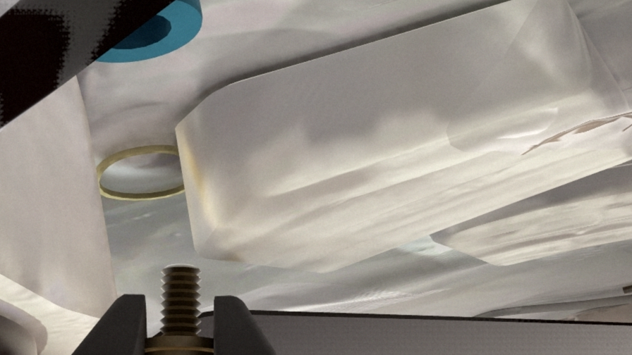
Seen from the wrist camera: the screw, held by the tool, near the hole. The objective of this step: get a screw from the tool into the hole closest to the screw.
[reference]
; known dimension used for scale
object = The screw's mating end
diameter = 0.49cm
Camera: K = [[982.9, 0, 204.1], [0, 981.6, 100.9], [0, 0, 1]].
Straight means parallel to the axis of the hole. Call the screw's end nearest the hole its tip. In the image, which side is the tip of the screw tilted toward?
Right
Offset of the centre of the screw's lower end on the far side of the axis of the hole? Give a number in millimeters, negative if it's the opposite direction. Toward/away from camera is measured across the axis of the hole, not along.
+6.1
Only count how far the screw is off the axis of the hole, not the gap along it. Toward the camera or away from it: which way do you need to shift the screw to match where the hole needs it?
Toward
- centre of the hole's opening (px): (133, 31)
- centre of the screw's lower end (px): (181, 267)
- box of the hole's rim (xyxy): [95, 13, 171, 49]
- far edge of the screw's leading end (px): (181, 271)
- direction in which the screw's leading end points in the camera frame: [0.00, -0.92, 0.38]
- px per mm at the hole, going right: 7.9
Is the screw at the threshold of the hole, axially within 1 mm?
no
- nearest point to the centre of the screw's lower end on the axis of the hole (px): (167, 257)
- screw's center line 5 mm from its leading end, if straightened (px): (187, 308)
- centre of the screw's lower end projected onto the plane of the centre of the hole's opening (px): (147, 50)
